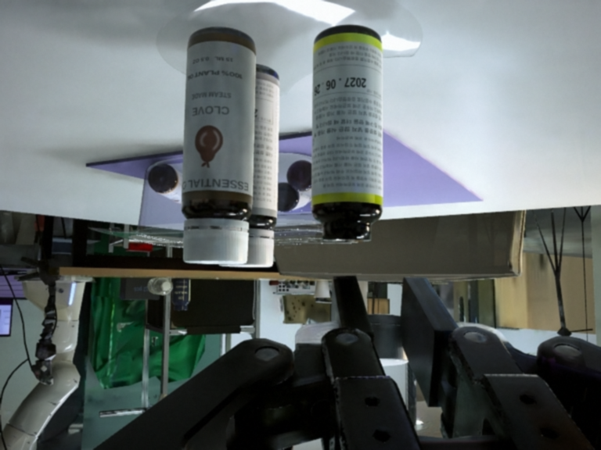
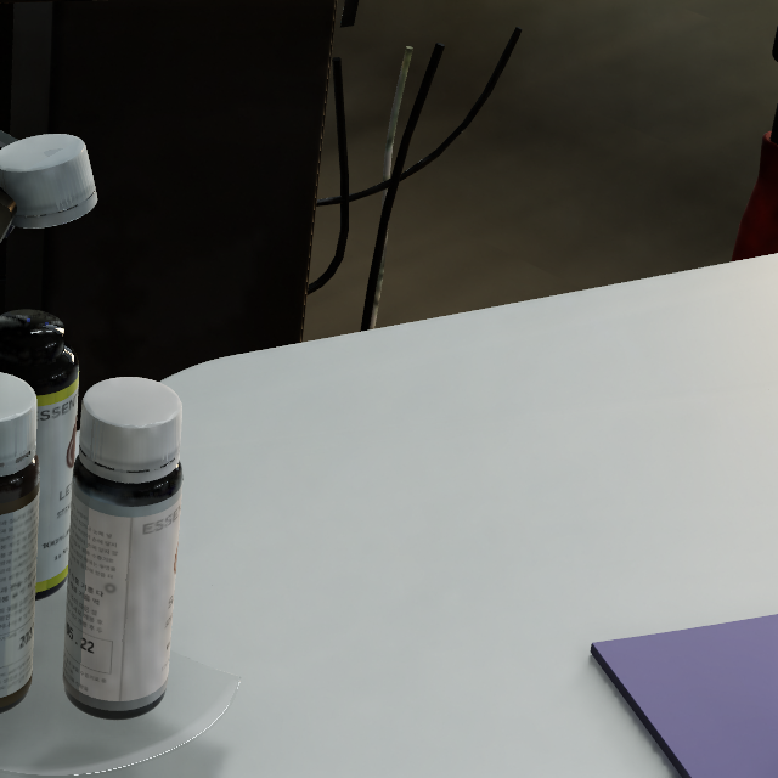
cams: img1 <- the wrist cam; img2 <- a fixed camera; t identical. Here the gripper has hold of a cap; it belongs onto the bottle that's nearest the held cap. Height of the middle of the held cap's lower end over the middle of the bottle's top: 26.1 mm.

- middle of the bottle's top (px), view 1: (346, 240)
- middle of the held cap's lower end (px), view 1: (373, 320)
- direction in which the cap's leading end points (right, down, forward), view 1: [0.00, -0.94, 0.35]
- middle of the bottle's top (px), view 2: (28, 326)
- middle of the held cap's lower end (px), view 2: (50, 208)
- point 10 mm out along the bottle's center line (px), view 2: (29, 288)
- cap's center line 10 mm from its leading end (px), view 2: (41, 167)
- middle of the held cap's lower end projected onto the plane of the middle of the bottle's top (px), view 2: (46, 309)
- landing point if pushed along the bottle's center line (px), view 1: (373, 240)
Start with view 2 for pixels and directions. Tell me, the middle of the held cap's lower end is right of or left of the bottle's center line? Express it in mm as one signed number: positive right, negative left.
4
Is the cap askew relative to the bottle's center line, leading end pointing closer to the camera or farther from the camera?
closer
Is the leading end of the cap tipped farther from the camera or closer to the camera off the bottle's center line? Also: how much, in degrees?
closer, 4 degrees
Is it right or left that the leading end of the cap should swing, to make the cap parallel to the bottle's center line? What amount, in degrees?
left, 13 degrees
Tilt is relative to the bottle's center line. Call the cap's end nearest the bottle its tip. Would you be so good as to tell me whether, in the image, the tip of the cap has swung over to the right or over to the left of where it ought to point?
It has swung 13° over to the right.
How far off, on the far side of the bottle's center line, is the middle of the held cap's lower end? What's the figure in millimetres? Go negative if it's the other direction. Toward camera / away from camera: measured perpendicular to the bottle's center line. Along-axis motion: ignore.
8
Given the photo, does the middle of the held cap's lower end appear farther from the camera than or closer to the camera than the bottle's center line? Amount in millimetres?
farther, 8 mm
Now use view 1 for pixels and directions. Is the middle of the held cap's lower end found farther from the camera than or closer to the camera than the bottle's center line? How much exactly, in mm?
farther, 3 mm
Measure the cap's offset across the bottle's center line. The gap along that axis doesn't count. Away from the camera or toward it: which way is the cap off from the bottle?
away
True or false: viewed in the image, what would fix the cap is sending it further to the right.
False
